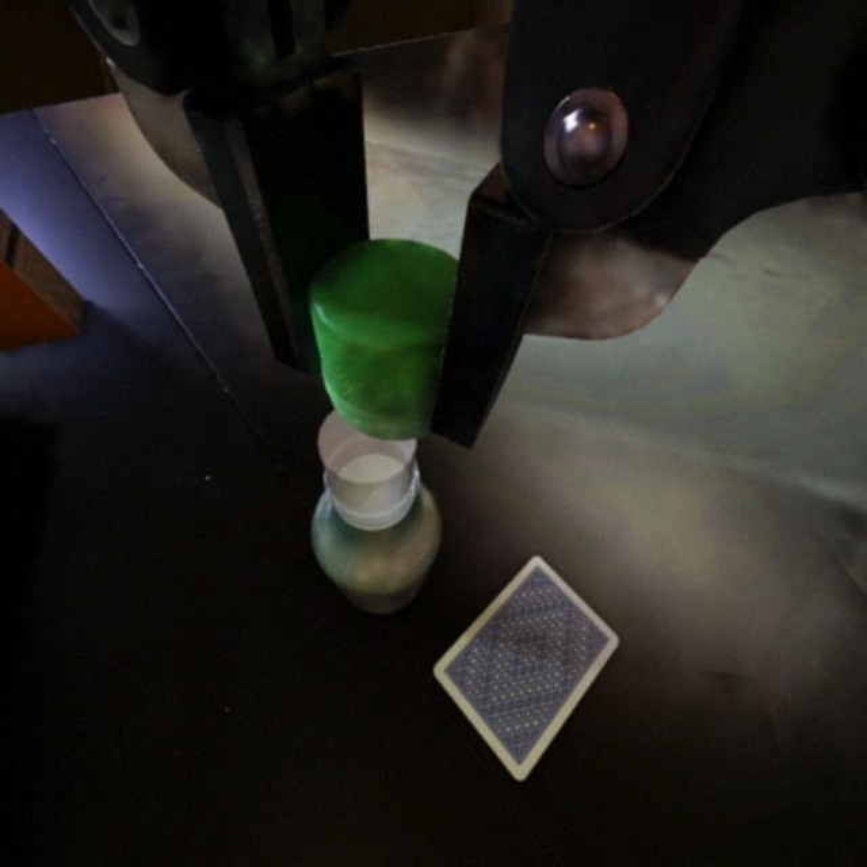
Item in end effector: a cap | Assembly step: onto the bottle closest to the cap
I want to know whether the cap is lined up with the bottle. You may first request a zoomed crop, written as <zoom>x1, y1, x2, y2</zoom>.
<zoom>130, 180, 500, 550</zoom>
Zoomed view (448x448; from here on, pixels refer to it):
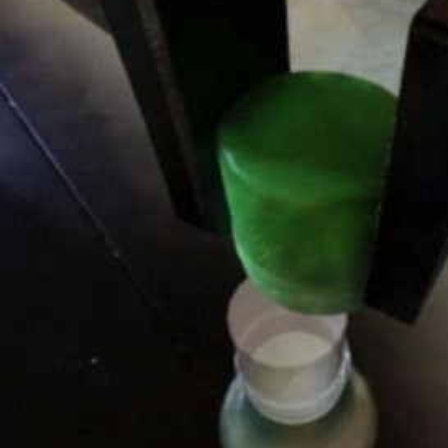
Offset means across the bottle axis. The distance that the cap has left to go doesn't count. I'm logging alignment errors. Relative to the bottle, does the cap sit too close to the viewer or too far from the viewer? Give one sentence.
It sits too far from the viewer.
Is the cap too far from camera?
Yes
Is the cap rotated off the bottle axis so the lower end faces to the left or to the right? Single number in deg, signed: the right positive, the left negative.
0
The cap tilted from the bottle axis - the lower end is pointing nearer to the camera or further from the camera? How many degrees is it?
3 deg nearer
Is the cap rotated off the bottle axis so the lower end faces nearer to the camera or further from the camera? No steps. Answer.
Nearer
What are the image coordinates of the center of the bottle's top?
(288, 312)
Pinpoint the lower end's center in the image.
(322, 249)
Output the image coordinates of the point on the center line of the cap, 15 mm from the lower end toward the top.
(323, 177)
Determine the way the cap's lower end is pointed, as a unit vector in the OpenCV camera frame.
[-0.09, 0.53, 0.84]
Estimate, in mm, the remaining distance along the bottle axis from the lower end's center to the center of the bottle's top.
12.6 mm
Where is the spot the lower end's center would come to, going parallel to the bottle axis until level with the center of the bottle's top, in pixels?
(321, 289)
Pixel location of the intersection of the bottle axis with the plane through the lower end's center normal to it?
(284, 273)
